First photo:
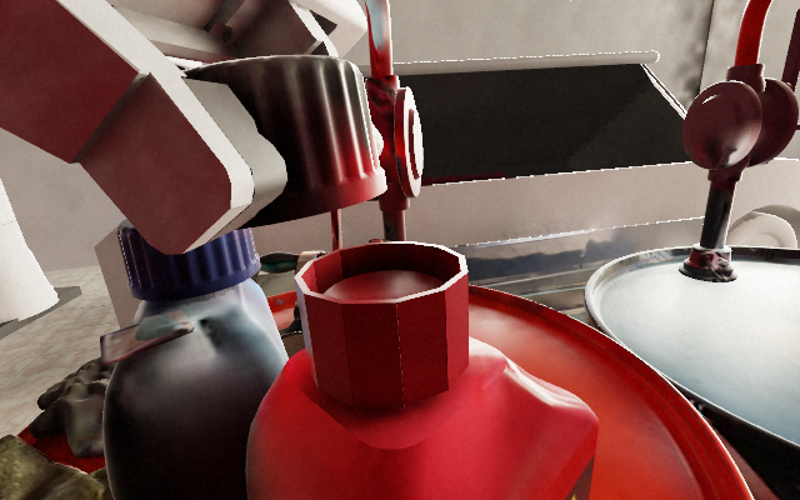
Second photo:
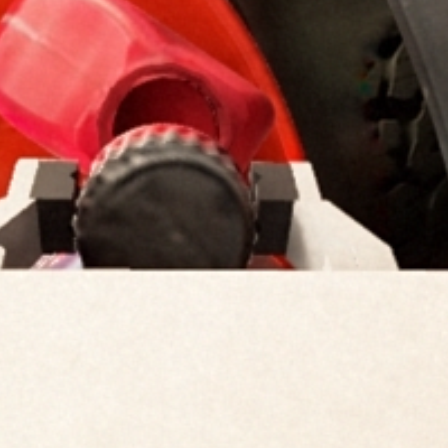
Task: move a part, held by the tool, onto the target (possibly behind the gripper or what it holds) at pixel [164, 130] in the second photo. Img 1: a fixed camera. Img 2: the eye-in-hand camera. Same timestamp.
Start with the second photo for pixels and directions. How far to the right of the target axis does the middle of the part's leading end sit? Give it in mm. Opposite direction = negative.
+0.1
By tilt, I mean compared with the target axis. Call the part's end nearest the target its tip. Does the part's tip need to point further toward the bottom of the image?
Yes
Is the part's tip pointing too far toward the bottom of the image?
No
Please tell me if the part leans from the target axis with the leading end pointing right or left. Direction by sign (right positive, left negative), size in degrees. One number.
0
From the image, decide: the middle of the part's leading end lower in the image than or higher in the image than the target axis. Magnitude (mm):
20.3 mm lower
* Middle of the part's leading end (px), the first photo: x=289, y=204
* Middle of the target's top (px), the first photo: x=381, y=266
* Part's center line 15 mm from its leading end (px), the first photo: x=273, y=135
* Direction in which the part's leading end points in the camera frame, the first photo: [0.15, 0.95, 0.29]
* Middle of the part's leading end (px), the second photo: x=164, y=208
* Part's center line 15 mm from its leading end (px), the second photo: x=165, y=221
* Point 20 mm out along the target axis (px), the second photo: x=164, y=131
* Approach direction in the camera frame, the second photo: [-0.04, -0.03, 1.00]
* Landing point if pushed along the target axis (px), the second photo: x=164, y=202
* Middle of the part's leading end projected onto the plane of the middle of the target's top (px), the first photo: x=299, y=265
